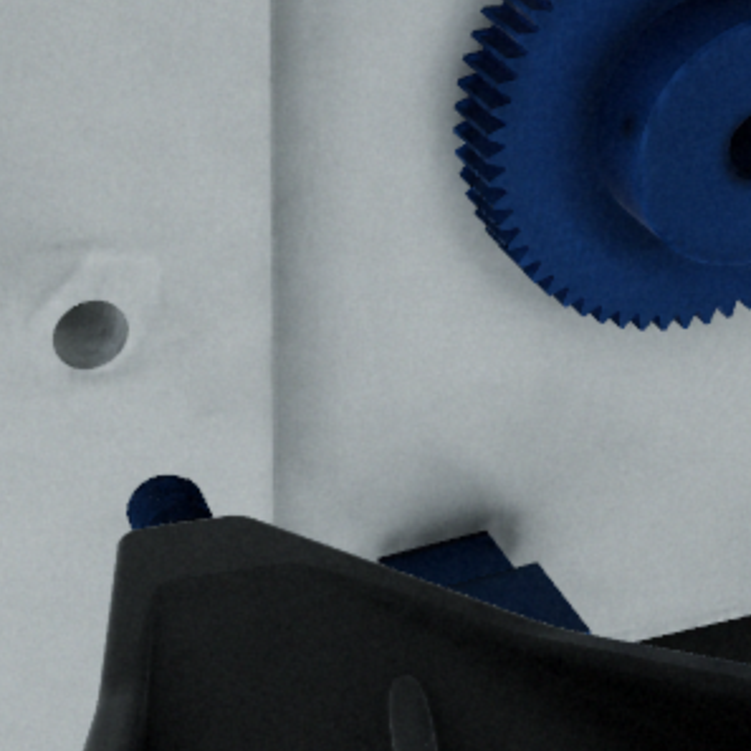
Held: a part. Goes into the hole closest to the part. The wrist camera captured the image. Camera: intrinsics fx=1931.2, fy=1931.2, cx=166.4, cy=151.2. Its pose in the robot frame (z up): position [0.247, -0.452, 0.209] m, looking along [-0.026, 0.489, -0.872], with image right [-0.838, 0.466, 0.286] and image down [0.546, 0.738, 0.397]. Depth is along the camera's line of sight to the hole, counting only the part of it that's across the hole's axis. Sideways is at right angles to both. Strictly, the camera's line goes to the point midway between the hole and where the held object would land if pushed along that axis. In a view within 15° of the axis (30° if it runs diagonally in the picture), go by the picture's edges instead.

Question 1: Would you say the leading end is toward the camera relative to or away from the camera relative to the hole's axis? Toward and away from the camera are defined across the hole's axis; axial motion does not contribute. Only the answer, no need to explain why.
away

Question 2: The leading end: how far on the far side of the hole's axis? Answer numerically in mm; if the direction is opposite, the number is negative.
2.7

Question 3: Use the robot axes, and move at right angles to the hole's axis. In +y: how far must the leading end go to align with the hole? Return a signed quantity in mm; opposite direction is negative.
-2.5

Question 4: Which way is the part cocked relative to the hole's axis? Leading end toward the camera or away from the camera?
away

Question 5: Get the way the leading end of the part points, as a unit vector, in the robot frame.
[-0.02, 0.15, -0.99]

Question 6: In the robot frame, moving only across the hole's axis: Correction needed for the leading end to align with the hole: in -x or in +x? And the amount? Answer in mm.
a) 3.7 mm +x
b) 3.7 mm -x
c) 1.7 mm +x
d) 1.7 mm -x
d

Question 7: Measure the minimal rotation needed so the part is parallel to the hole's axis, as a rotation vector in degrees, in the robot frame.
[-9, -1, 0]

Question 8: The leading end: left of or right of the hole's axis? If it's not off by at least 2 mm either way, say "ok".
ok

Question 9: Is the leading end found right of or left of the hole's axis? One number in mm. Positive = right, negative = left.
-1.4
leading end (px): (165, 507)
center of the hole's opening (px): (91, 335)
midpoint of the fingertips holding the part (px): (202, 588)
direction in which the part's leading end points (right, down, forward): [-0.20, -0.29, 0.94]
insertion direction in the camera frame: [-0.29, -0.40, 0.87]
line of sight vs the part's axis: 30°
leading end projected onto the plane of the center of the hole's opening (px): (89, 358)
